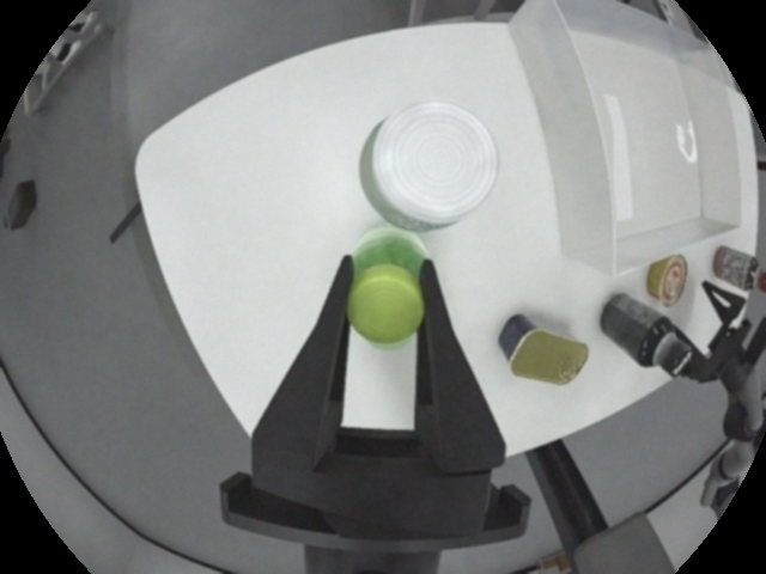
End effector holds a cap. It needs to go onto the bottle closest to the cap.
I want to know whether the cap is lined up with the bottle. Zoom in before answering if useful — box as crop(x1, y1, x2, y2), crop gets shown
crop(270, 180, 510, 420)
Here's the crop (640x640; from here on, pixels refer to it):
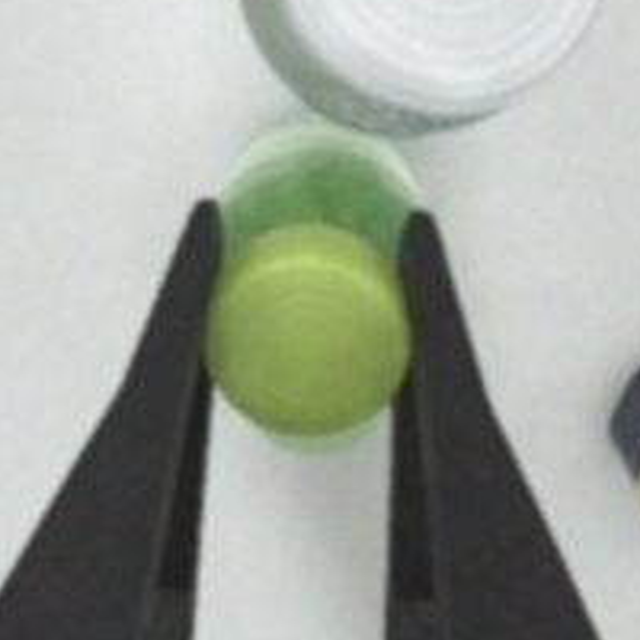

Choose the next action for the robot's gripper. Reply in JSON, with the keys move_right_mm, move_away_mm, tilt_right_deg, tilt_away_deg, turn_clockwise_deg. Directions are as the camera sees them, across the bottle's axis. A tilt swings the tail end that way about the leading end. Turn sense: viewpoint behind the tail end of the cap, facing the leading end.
{"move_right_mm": 1.3, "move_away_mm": 16.6, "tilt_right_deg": 1, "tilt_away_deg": -1, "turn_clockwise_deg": 0}
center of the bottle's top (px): [315, 392]
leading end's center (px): [307, 318]
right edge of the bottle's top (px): [391, 392]
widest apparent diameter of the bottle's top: 149 px
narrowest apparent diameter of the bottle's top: 132 px
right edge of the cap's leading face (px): [406, 319]
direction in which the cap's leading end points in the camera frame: [0.03, -0.34, 0.94]
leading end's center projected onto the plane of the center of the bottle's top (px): [308, 302]
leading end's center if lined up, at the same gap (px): [315, 413]
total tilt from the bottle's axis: 1.2°
